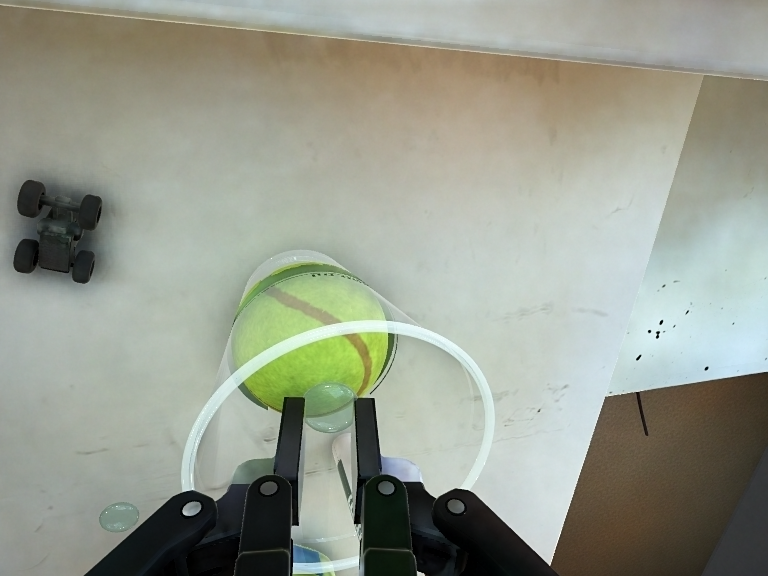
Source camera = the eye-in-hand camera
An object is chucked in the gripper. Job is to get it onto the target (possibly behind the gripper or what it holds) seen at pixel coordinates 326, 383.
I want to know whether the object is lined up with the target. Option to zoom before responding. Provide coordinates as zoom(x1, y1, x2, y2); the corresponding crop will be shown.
zoom(280, 330, 390, 440)
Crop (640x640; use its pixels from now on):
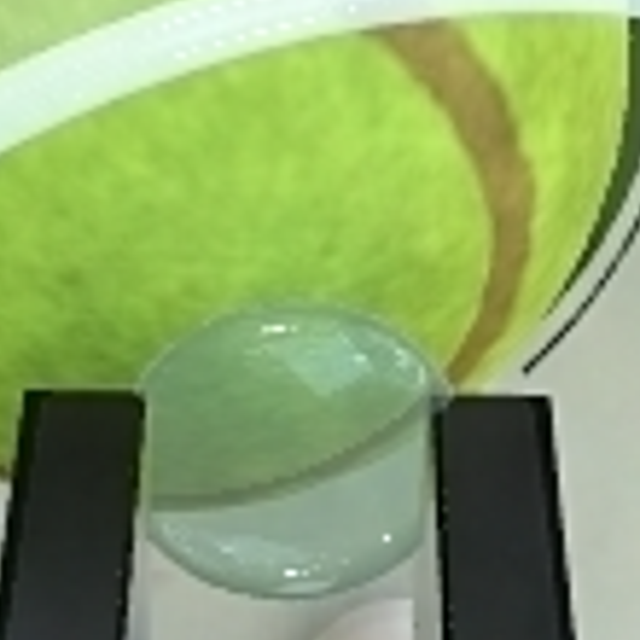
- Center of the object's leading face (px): [292, 420]
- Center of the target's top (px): [269, 313]
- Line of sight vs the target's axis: 38 degrees
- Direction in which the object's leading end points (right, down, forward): [-0.08, -0.42, 0.90]
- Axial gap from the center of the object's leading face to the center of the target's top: 8.0 mm
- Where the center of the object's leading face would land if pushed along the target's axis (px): [267, 342]
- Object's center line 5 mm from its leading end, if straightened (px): [309, 472]

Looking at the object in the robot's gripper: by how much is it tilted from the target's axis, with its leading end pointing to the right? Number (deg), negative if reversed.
12

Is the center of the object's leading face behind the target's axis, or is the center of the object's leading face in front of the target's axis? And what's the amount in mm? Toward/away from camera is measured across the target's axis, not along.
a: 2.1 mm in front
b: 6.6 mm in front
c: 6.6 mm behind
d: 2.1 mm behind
d

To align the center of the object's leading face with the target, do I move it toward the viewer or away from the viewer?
Toward

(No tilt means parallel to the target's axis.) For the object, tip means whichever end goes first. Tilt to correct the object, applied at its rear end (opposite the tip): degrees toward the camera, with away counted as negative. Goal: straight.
-4°
